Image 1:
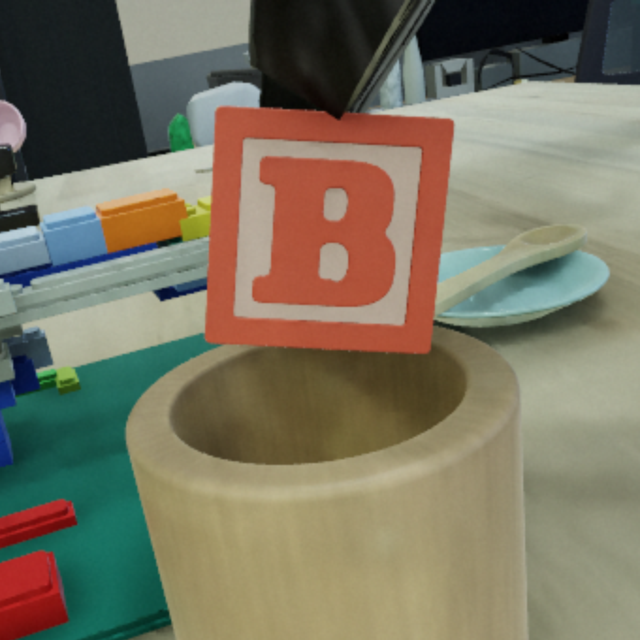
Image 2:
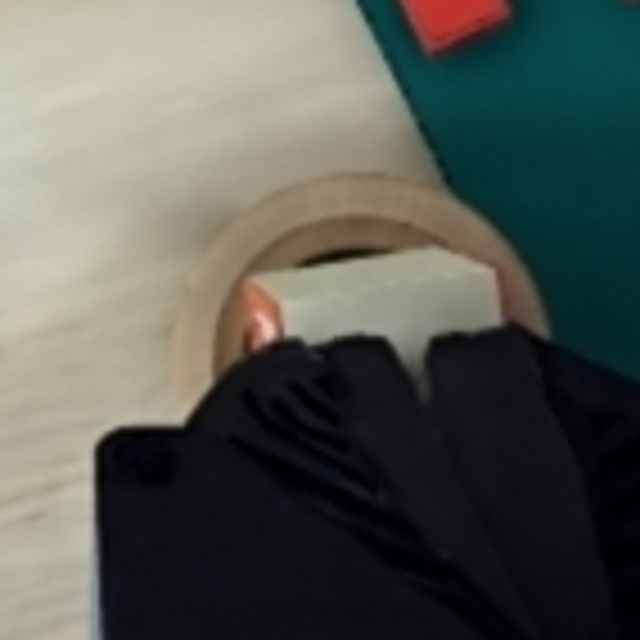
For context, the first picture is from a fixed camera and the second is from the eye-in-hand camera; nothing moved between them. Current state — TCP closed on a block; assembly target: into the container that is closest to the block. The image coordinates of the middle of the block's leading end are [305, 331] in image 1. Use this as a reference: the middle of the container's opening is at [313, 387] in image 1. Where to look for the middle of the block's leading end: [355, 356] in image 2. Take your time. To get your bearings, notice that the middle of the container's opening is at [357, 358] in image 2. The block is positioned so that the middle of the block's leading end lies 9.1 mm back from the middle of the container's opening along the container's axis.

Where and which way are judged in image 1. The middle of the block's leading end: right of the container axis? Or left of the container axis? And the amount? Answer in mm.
0.0 mm
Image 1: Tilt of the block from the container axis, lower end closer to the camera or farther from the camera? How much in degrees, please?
Closer, 12°
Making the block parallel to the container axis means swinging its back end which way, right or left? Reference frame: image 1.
Left
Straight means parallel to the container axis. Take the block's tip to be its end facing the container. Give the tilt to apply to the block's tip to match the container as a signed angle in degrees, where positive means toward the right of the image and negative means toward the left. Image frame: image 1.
+12°
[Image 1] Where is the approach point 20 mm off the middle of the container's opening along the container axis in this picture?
[294, 259]
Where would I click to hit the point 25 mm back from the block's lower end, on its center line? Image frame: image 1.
[318, 154]
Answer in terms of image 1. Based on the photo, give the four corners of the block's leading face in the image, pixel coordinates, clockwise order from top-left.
[208, 312], [382, 321], [430, 354], [204, 343]
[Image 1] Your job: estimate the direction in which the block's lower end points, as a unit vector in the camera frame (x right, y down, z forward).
[-0.05, 0.98, 0.21]
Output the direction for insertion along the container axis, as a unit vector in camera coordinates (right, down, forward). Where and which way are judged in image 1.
[0.17, 0.91, 0.39]
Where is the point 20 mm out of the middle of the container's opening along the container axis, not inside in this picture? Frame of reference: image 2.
[355, 354]
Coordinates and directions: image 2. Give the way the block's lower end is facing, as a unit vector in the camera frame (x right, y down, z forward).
[-0.01, -0.09, 1.00]
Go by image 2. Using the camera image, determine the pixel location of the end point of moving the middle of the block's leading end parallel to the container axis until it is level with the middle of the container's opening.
[356, 358]
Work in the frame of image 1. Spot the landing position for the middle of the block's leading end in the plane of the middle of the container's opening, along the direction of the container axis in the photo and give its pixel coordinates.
[313, 387]
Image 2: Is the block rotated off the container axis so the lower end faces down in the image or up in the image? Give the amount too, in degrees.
Up, 11°
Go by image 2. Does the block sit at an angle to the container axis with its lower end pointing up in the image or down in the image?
Up
